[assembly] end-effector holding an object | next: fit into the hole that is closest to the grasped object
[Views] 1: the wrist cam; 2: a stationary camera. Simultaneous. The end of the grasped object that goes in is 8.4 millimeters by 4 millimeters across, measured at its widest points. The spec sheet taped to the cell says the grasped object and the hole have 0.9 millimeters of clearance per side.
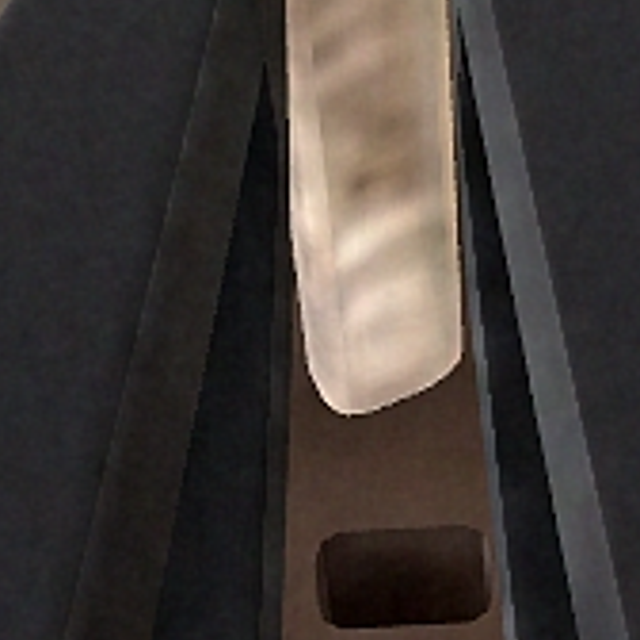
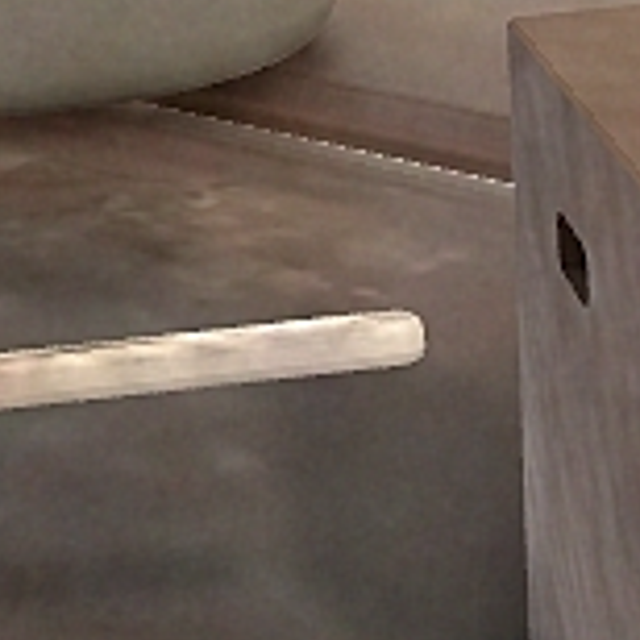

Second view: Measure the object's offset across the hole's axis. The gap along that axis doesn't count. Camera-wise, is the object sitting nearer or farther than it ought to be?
farther

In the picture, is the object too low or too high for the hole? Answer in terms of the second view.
It's too low in the picture.

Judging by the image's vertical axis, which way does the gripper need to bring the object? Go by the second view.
Up
